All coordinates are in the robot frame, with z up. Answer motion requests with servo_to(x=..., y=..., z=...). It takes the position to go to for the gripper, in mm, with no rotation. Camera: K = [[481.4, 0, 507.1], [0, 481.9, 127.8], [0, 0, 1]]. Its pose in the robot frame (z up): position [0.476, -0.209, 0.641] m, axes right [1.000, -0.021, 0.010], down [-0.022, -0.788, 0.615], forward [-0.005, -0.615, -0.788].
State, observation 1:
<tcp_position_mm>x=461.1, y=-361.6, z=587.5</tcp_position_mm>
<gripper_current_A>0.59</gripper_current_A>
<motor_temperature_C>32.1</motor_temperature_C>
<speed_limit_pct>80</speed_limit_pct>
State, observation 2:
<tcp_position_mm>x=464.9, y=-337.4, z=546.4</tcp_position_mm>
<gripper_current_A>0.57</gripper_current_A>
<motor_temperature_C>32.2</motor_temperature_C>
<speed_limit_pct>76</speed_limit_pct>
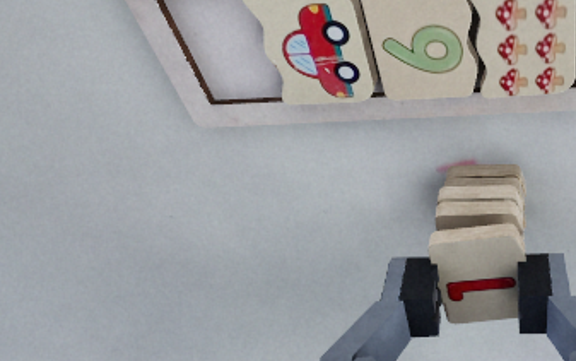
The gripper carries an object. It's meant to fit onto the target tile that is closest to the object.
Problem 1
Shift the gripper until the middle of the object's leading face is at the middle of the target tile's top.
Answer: servo_to(x=463.7, y=-340.9, z=536.6)

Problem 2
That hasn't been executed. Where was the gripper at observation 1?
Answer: x=461.1, y=-361.6, z=587.5

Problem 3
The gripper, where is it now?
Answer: x=464.9, y=-337.4, z=546.4

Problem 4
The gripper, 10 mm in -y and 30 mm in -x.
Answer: servo_to(x=434.9, y=-347.4, z=546.4)
